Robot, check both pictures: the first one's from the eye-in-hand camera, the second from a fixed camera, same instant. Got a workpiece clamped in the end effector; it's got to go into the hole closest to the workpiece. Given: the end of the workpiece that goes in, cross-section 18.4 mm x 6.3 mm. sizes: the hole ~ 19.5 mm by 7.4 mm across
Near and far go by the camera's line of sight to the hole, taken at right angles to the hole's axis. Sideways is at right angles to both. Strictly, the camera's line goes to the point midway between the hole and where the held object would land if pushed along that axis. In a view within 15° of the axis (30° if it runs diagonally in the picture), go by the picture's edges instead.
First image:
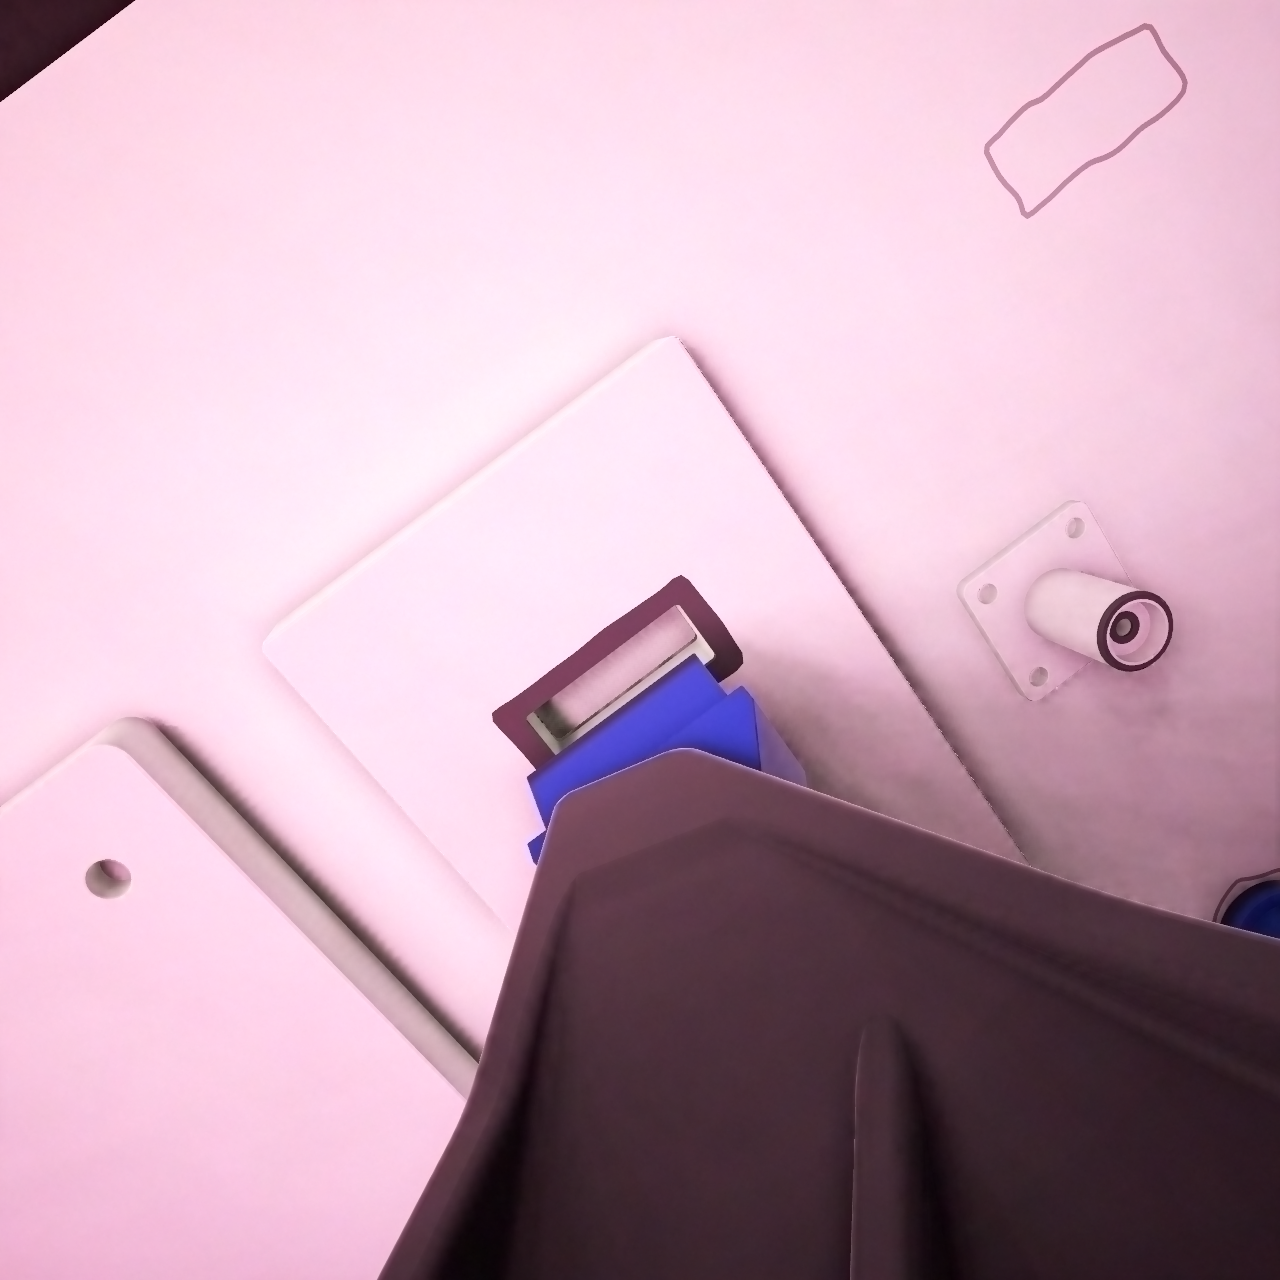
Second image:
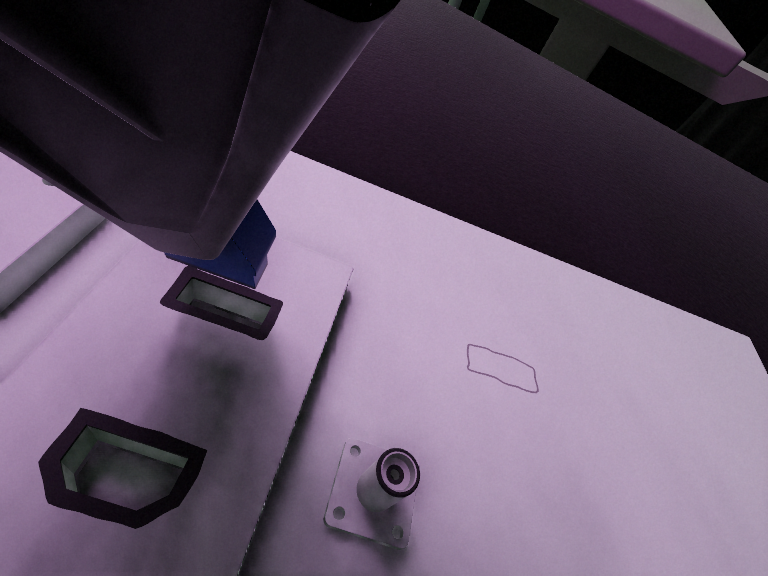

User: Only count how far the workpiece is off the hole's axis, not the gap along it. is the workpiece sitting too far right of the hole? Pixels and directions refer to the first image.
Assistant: no
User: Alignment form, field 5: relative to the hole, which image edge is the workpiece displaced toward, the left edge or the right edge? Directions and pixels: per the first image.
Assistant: Left edge
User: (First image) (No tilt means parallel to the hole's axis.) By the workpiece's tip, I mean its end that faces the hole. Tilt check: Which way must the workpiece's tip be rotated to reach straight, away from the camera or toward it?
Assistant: The tip must be rotated 14° away from the camera.
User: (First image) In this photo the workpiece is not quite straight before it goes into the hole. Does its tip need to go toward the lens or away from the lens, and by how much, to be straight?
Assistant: Away from the lens, 14°
